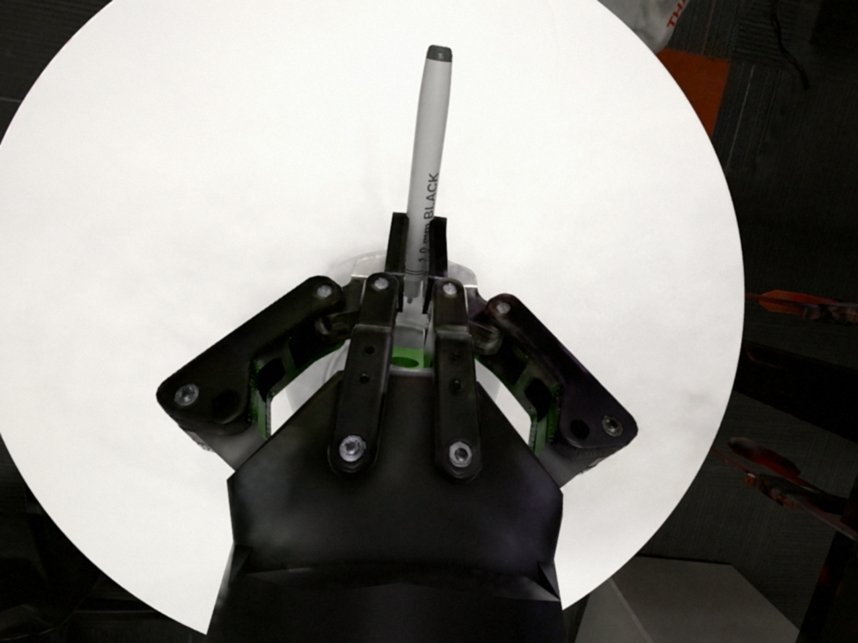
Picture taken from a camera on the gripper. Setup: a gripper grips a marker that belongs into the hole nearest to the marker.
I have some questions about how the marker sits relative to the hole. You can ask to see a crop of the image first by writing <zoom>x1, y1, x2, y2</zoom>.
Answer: <zoom>290, 180, 500, 390</zoom>
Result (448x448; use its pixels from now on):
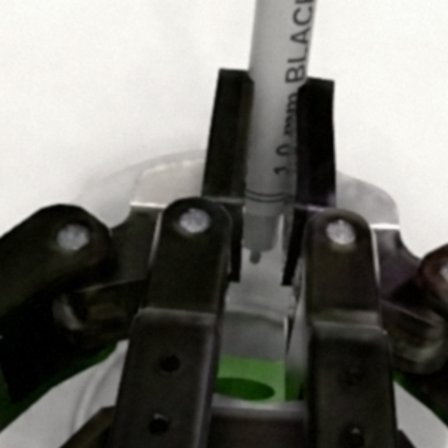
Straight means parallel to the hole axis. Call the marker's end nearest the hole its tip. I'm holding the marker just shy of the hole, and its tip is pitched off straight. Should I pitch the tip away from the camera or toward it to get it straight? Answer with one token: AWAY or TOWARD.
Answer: TOWARD
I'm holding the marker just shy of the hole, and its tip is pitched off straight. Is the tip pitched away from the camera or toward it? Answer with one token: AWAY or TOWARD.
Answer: AWAY
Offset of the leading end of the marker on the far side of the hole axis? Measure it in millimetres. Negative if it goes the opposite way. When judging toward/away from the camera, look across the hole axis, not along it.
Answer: 0.1
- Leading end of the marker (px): [254, 263]
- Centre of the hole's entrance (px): [239, 388]
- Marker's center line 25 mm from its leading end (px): [266, 167]
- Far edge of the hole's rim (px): [240, 377]
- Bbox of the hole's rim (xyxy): [203, 377, 275, 400]
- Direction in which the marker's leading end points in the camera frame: [-0.13, 0.78, 0.62]
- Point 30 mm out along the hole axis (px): [254, 263]
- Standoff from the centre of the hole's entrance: 30.0 mm
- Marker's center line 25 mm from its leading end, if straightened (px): [267, 152]
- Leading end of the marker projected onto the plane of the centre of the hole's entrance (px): [239, 388]
